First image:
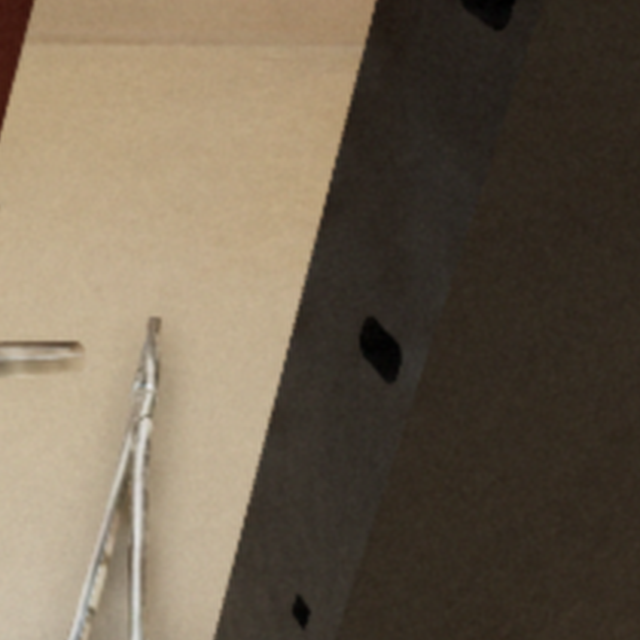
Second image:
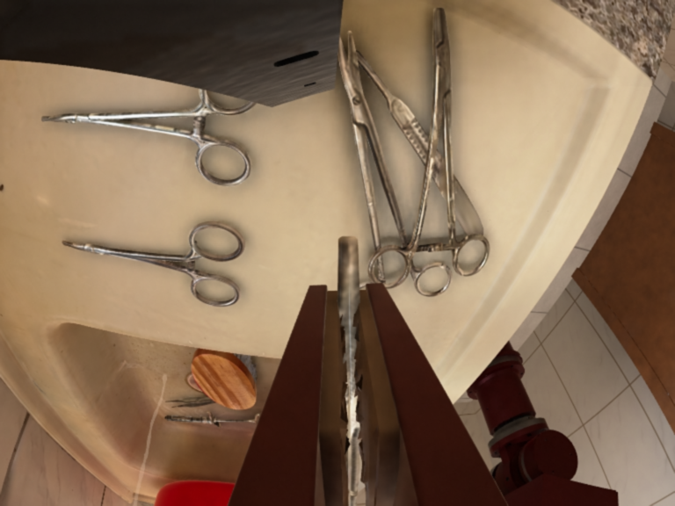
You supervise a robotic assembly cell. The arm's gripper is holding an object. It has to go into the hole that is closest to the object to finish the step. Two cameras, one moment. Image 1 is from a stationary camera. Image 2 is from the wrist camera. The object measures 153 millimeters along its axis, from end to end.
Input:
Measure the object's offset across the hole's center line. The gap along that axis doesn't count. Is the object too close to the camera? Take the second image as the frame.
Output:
Yes.
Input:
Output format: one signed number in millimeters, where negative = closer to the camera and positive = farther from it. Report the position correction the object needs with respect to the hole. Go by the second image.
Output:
2
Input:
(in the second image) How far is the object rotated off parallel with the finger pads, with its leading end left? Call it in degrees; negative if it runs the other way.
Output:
-0.3
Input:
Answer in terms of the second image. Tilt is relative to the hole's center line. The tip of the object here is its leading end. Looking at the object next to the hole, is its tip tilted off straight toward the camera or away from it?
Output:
Its tip is tilted off toward the camera.
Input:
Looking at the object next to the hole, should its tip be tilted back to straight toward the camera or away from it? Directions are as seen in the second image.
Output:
Its tip should be tilted back away from the camera.
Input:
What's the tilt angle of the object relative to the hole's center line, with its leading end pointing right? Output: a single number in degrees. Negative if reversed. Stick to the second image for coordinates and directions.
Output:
13.4
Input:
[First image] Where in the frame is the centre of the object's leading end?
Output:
(85,357)
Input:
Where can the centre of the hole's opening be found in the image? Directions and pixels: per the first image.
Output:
(380,349)
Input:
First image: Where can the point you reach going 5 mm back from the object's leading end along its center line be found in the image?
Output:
(19,359)
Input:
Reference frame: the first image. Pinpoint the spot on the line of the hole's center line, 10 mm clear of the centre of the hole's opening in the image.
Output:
(285,358)
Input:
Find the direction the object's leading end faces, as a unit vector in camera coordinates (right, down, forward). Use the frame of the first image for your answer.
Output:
[0.94, -0.04, 0.33]
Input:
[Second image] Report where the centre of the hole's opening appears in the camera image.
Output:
(296,58)
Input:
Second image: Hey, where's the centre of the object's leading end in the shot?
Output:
(348,237)
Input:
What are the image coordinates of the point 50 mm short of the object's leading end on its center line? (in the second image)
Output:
(349,423)
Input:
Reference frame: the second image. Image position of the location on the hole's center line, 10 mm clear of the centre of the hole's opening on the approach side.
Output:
(314,119)
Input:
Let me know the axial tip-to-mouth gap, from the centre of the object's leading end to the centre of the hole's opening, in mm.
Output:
29 mm
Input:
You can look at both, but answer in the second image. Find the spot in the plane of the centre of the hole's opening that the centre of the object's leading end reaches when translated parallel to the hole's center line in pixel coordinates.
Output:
(295,55)
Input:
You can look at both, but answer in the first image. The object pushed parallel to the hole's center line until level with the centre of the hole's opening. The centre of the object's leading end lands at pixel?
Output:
(386,330)
